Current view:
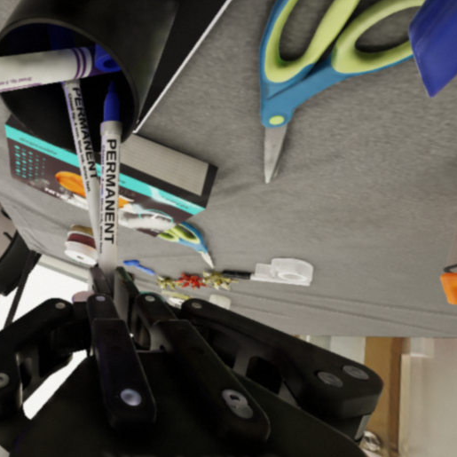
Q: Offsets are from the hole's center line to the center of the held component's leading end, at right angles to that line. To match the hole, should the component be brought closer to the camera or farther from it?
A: Closer
